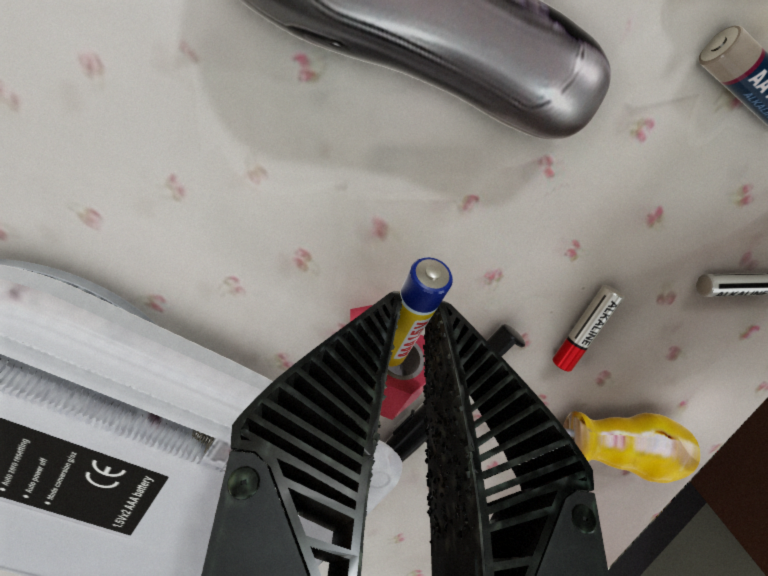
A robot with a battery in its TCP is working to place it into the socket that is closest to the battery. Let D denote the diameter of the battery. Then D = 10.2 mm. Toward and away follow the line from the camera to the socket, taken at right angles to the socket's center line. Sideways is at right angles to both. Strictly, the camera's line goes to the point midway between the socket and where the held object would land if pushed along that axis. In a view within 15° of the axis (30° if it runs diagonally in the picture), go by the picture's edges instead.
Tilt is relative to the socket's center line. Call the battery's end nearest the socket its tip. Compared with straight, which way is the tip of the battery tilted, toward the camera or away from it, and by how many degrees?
Away from the camera, 4.2°

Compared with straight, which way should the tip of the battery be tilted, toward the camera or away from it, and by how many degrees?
Toward the camera, 4.2°

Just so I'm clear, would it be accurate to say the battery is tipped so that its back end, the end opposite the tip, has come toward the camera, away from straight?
Yes

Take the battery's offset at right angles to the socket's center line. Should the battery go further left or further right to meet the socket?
right

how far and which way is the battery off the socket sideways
3.9 mm left

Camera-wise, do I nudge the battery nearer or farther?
farther
